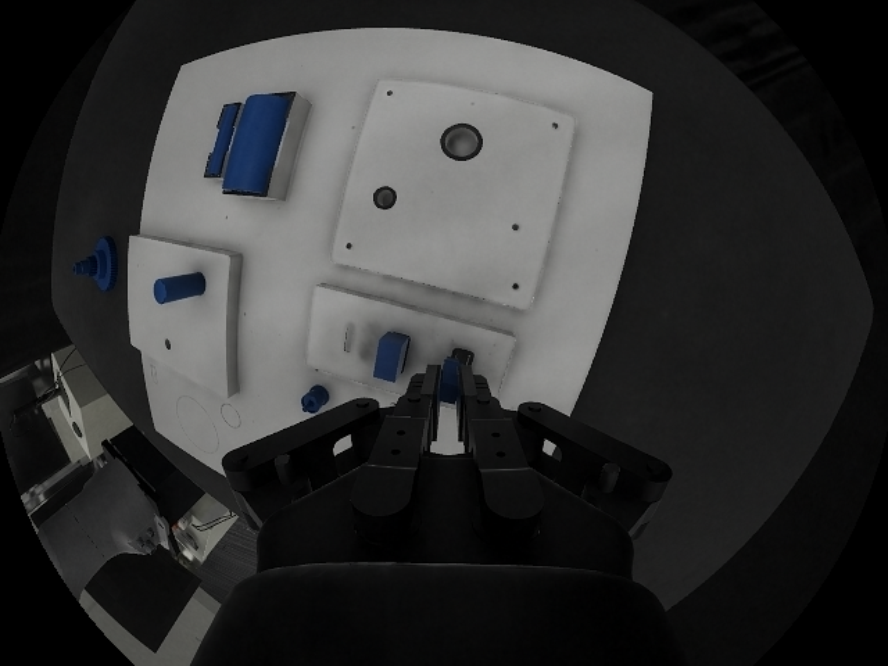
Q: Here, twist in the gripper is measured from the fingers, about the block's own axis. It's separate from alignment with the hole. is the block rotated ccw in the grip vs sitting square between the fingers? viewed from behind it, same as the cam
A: no

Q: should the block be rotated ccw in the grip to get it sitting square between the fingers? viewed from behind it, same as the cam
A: yes

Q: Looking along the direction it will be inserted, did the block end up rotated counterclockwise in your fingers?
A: No

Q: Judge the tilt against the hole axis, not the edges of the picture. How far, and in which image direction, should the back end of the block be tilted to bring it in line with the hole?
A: 4.5° to the left

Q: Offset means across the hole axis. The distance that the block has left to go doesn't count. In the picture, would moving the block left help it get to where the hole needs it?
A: No

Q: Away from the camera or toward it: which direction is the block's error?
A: Away from the camera.

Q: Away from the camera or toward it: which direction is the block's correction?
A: Toward the camera.

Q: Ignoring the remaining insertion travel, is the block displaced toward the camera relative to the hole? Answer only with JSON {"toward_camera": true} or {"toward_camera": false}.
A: {"toward_camera": false}
